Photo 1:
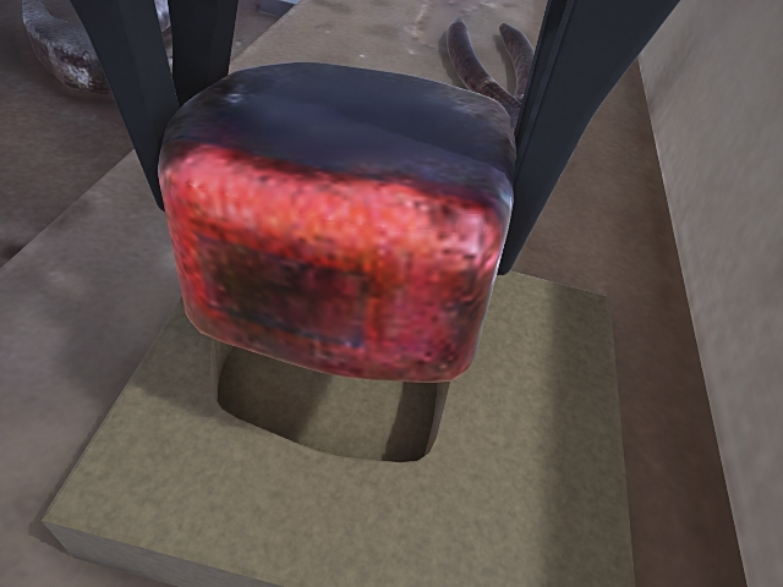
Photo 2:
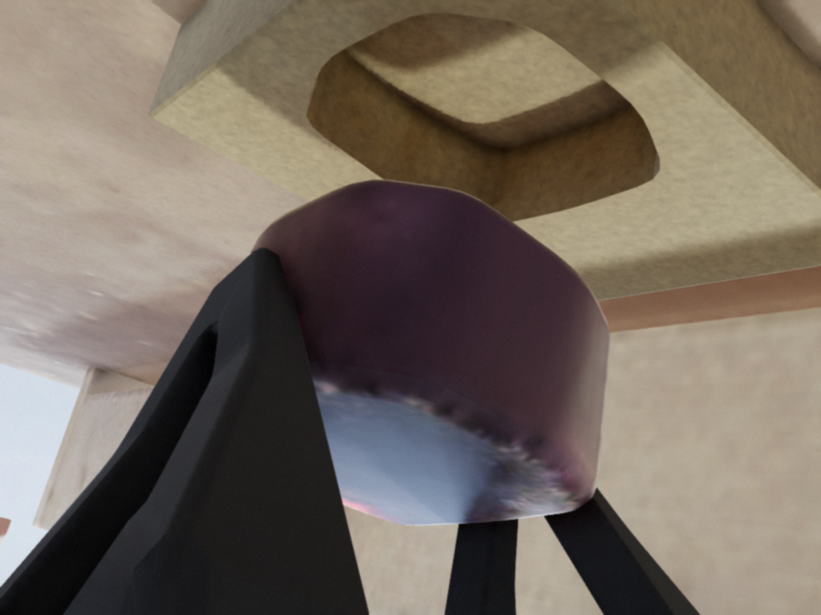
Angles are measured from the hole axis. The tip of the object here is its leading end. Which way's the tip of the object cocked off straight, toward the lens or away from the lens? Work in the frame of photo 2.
Away

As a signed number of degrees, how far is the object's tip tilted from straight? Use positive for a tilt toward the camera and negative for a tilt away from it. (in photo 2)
-10°

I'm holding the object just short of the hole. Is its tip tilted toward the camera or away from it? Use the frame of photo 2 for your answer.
Away from the camera.

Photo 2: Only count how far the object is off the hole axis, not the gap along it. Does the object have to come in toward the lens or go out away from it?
in

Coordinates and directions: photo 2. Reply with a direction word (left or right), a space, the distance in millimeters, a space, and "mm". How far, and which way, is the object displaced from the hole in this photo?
left 3.4 mm

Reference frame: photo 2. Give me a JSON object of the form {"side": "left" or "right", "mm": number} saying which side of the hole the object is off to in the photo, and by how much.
{"side": "left", "mm": 3.4}

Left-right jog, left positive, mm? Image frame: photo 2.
-3.4 mm
